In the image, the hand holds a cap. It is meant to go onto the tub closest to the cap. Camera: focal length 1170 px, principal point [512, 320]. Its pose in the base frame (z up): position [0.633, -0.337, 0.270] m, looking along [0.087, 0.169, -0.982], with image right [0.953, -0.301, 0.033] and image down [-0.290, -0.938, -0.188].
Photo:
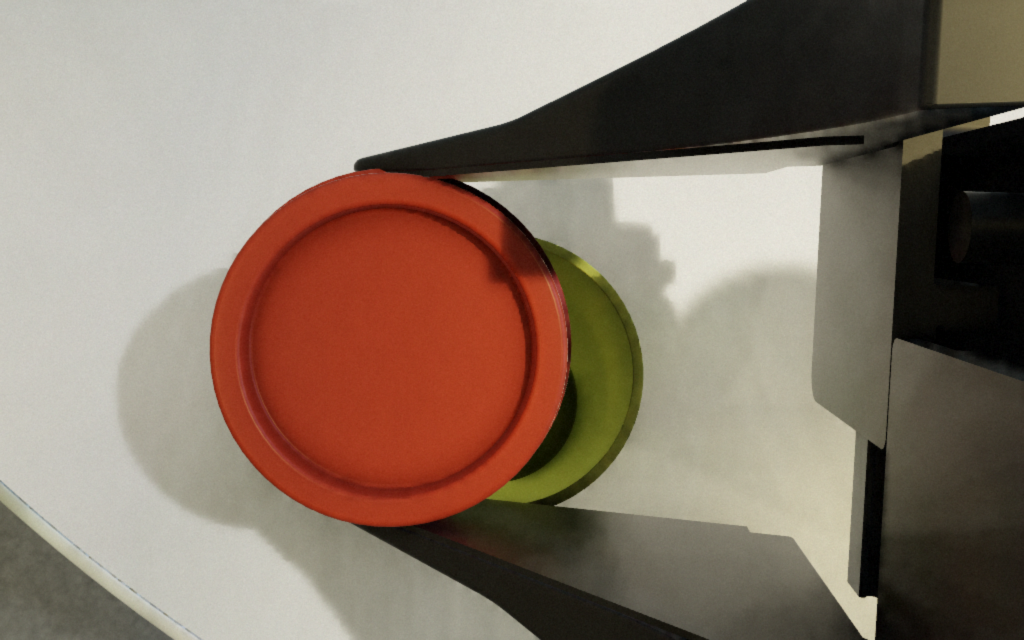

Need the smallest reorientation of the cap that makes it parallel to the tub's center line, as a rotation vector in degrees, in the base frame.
[-14, 6, 0]

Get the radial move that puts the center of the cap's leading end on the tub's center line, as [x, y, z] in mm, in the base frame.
[17.1, -6.1, 0.0]

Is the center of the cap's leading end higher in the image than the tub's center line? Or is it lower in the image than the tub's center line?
higher

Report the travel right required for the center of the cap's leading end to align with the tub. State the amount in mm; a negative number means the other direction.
+18.2

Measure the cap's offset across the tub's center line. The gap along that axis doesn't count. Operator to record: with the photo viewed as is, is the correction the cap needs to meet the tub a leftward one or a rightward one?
Rightward

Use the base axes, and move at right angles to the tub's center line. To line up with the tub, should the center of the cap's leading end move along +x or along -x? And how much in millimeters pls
+x, 17.1 mm

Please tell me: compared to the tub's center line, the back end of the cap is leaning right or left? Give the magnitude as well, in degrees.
left, 1.3 degrees

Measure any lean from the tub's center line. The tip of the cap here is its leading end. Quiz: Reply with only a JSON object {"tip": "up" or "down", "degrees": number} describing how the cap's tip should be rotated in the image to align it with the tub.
{"tip": "down", "degrees": 14.7}

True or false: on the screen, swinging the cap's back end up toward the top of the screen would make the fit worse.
False

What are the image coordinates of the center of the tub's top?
[500, 371]

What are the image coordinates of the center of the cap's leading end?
[393, 345]

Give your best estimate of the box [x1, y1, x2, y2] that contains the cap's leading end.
[216, 168, 570, 519]

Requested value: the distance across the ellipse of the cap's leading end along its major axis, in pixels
355 px

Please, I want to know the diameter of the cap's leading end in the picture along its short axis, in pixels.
349 px

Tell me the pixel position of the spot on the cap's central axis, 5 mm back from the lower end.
[390, 348]

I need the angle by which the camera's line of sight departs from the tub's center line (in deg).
8.4 degrees

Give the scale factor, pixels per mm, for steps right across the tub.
5.4

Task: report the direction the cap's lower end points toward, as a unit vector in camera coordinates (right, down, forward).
[-0.01, -0.07, 1.00]

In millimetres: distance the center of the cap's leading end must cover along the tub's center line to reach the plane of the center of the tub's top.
Unclear from nearly end-on: probably 19 to 41 mm. A look from the side would help.

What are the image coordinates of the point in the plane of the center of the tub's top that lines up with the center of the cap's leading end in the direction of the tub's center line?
[402, 367]

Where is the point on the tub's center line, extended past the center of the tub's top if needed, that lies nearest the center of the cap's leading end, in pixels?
[503, 350]

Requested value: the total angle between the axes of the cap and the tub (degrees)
14.7 degrees
